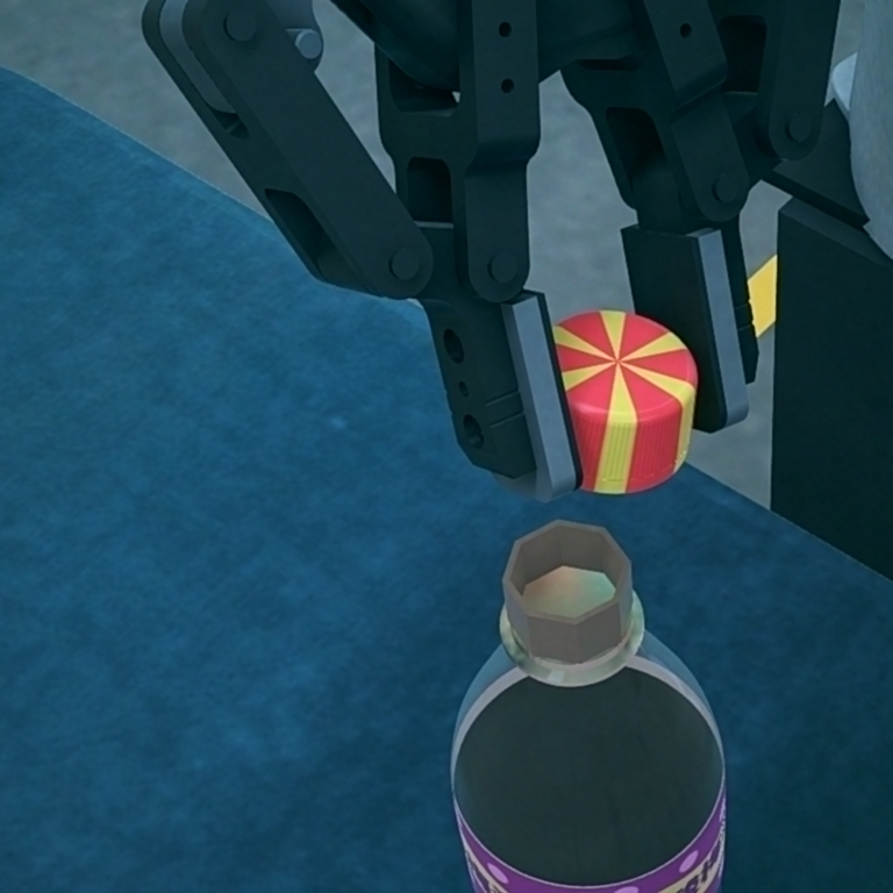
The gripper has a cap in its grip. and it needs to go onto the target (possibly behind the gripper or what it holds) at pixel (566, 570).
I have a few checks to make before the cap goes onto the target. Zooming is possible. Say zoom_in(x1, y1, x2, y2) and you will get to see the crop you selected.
zoom_in(390, 160, 880, 650)
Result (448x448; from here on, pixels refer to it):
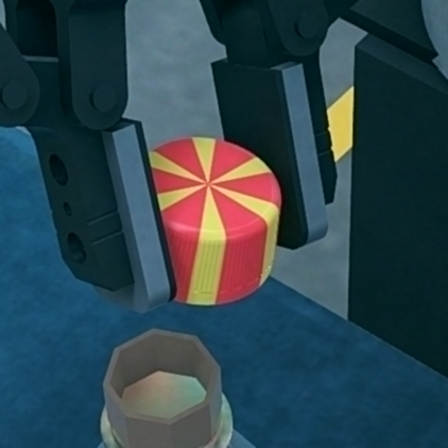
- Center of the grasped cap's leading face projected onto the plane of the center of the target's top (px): x=204, y=378
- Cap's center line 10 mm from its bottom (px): x=202, y=213
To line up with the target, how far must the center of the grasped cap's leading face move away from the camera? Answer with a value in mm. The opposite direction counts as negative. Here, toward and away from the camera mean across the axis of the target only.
1.7
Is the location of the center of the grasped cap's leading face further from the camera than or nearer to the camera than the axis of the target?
Nearer
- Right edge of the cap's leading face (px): x=272, y=252
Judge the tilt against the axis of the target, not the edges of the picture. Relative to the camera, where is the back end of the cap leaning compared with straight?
Away from the camera
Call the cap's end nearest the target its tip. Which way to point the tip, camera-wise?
Away from the camera.
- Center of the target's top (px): x=161, y=375
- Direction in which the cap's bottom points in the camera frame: [-0.09, 0.70, 0.71]
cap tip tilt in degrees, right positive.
-11
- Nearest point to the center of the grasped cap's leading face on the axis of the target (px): x=147, y=246
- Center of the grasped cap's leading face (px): x=195, y=248
